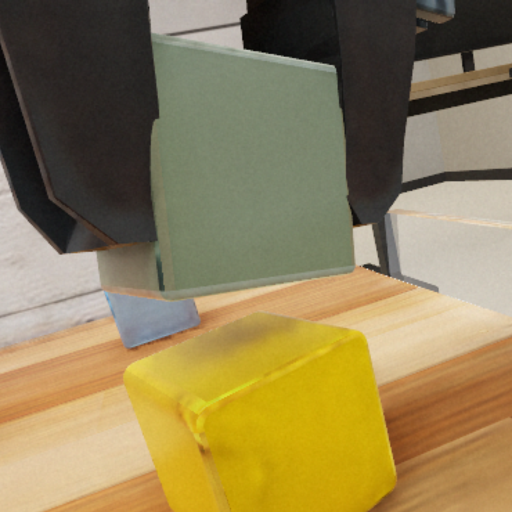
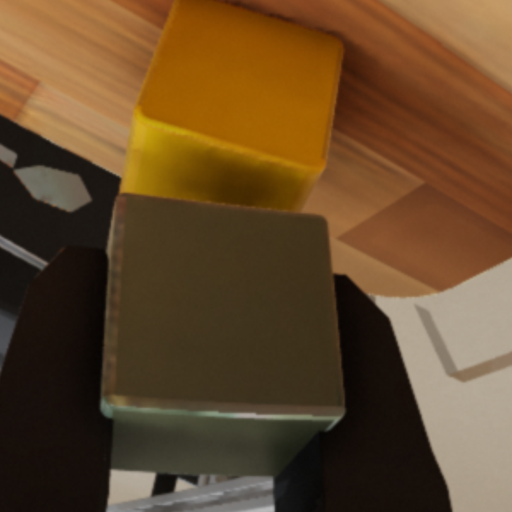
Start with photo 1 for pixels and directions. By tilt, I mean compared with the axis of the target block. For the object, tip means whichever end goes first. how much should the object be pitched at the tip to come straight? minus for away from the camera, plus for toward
-7.0°

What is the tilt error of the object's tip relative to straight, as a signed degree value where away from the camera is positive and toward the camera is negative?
-7.0°

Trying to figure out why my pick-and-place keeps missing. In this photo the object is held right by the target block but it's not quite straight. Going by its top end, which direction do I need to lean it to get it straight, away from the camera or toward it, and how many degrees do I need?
Toward the camera, 7.0°

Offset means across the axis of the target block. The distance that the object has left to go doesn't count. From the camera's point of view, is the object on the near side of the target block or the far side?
The far side.

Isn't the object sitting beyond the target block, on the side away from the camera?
Yes

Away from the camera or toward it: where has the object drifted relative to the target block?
Away from it

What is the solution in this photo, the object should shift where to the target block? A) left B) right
A

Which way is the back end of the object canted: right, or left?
It's canted right.

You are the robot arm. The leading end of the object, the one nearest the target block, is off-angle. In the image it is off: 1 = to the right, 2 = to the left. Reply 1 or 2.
2
